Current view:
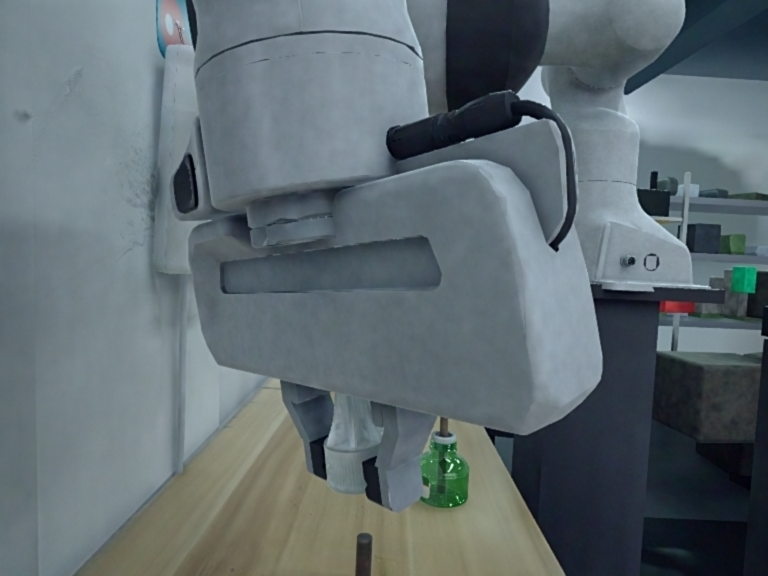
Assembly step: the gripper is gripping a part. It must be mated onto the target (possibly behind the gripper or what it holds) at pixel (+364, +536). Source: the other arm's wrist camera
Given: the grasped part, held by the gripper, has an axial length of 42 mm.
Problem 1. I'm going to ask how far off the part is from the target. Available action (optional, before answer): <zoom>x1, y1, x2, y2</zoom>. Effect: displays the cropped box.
<zoom>250, 366, 460, 576</zoom>
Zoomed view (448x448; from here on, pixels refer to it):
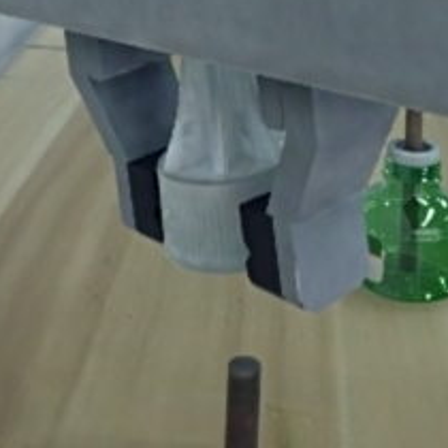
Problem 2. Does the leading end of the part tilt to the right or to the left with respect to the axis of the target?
right
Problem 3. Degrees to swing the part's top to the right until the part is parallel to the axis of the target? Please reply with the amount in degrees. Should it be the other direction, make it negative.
9
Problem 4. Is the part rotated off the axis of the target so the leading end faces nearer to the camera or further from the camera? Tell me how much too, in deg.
1° further
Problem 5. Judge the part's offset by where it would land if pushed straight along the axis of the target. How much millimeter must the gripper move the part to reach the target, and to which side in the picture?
2.6 mm to the right
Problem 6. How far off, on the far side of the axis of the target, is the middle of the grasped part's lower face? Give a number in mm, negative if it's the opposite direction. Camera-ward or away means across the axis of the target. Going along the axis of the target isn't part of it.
-3.9
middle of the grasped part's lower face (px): (237, 238)
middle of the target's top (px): (245, 363)
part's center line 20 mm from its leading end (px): (226, 140)
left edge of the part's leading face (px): (165, 247)
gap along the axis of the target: 27.5 mm
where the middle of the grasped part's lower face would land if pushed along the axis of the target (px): (231, 374)
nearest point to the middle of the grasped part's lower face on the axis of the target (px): (251, 230)
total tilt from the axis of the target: 9°
